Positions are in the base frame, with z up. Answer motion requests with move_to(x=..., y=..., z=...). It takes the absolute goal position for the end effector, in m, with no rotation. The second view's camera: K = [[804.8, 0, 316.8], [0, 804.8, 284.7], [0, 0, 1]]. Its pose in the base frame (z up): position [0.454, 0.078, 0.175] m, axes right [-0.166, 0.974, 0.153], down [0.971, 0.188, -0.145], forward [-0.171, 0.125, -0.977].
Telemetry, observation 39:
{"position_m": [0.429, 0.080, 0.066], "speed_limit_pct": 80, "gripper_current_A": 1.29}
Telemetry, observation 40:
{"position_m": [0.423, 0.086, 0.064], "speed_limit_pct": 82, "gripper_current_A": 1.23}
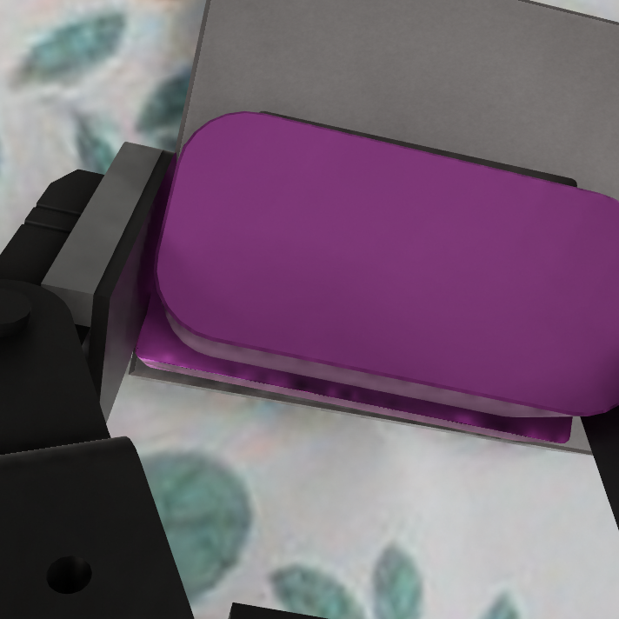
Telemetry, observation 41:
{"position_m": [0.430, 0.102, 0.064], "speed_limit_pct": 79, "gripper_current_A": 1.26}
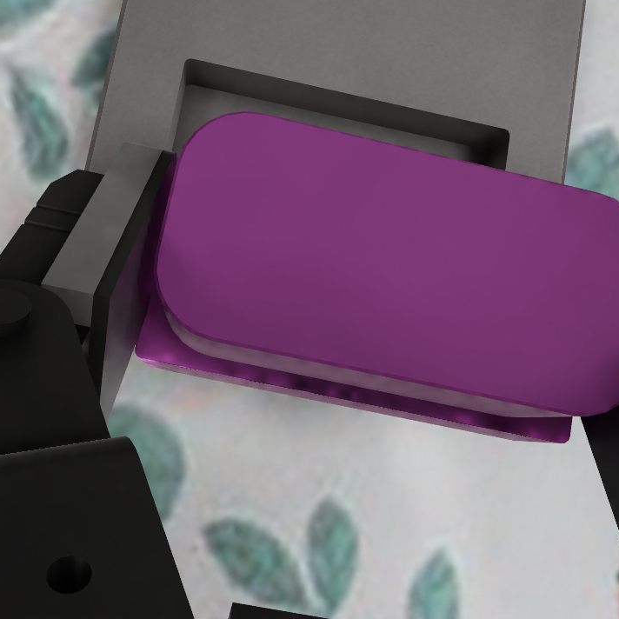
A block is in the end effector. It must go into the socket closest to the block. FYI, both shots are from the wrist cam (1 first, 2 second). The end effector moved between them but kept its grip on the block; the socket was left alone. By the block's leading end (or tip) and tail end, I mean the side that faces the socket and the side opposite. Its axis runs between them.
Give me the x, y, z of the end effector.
[0.430, 0.102, 0.064]
